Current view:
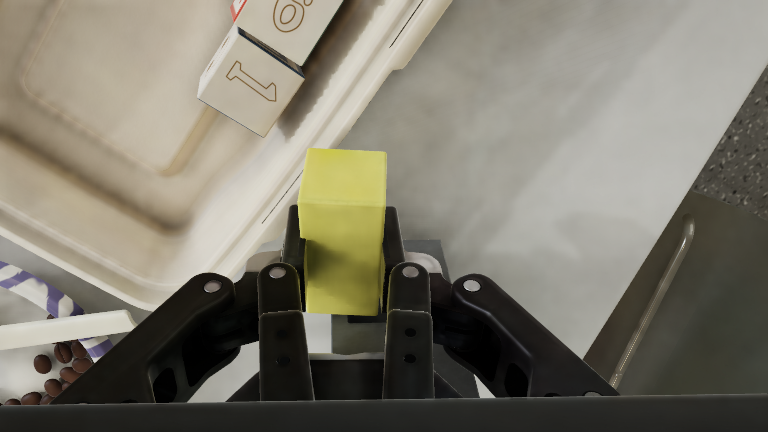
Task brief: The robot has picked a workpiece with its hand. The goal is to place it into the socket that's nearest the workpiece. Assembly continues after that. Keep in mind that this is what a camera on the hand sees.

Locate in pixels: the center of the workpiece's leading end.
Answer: (344,287)
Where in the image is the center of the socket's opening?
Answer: (382,295)
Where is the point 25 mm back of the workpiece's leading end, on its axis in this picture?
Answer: (344,246)
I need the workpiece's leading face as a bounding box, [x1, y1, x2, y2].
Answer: [306, 259, 379, 317]
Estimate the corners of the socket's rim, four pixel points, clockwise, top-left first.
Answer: (345,271), (413,270), (422,321), (347,323)
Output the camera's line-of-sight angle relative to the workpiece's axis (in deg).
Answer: 38
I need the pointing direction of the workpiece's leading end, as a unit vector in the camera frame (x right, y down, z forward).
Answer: [-0.05, 0.71, 0.70]
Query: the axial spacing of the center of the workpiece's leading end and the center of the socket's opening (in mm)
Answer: 2.5
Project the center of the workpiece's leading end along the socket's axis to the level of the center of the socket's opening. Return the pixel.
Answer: (344,291)
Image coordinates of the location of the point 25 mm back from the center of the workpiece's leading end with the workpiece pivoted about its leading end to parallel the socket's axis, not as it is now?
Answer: (345,240)
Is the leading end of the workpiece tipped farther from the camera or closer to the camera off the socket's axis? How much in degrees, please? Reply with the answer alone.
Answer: 7° farther
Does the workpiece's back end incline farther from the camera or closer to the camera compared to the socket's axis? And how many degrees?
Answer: 7° closer
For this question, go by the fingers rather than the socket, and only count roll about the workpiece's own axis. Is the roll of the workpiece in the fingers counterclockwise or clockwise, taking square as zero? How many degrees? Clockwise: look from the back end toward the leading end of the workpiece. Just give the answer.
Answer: 5° clockwise
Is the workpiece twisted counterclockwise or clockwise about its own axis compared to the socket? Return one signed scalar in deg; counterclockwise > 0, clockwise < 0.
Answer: -5
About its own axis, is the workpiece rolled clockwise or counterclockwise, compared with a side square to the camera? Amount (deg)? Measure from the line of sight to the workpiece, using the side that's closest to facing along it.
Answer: 4° clockwise
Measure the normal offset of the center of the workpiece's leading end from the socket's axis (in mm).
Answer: 15.6
